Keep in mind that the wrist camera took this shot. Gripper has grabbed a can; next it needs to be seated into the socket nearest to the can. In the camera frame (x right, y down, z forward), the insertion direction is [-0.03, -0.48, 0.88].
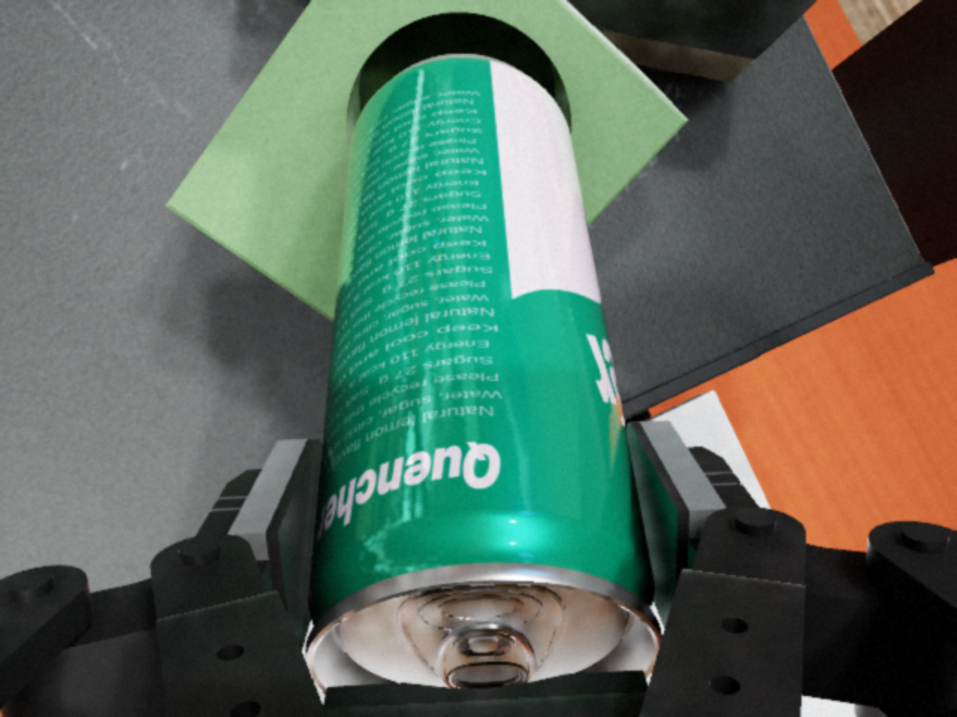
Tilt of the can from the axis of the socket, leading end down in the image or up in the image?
Up
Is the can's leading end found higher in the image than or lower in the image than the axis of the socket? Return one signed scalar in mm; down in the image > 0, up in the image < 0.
-0.3
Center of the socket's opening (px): (459, 131)
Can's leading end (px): (460, 139)
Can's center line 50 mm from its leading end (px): (467, 280)
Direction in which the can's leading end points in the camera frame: [-0.04, -0.74, 0.67]
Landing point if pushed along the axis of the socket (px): (460, 130)
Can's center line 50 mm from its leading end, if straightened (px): (464, 208)
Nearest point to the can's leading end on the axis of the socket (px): (459, 140)
